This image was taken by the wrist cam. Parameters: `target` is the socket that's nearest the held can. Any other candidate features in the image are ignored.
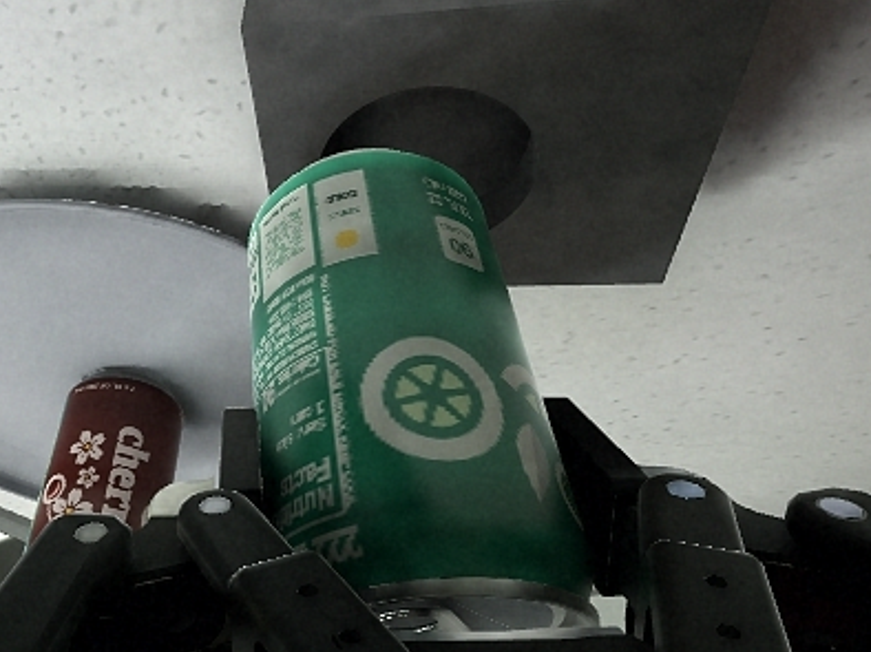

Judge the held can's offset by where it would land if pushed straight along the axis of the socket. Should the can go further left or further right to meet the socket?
right
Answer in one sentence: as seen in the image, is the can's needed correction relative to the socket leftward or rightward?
Its needed correction is rightward.
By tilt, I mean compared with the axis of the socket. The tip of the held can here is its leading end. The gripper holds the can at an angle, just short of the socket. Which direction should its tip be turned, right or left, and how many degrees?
Right, 7 degrees
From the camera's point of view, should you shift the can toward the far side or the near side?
The far side
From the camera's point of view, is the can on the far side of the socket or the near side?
The near side
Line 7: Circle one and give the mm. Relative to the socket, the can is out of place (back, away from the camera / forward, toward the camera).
Forward, toward the camera, 7 mm
